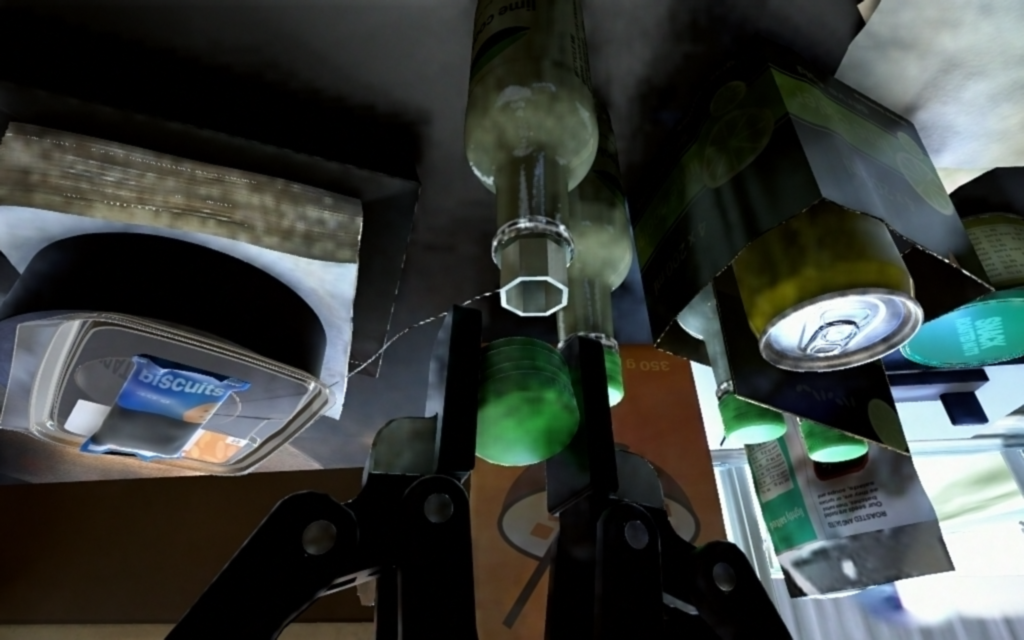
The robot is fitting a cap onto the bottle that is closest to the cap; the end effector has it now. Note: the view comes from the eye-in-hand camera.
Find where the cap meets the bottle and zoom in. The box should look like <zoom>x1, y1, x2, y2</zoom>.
<zoom>300, 170, 710, 580</zoom>
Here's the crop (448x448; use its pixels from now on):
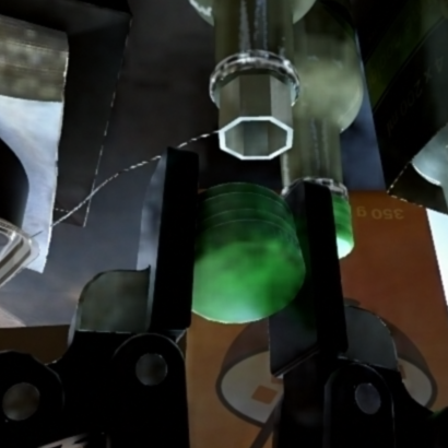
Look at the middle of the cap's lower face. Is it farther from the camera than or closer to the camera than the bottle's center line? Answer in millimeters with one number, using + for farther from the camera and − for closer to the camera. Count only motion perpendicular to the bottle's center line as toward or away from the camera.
-12.8
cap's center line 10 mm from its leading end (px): (238, 258)
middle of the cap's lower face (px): (232, 224)
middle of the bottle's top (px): (256, 139)
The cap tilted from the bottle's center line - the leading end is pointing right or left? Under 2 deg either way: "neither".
left
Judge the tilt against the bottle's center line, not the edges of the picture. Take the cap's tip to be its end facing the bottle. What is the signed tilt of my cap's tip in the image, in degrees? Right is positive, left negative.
-7°
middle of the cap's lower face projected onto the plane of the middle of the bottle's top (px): (233, 109)
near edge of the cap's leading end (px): (228, 178)
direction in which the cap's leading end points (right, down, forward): [-0.11, -0.60, 0.79]
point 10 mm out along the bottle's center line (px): (256, 171)
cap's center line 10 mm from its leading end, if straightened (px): (232, 267)
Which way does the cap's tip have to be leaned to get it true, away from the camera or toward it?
Toward
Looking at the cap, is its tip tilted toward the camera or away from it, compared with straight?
away
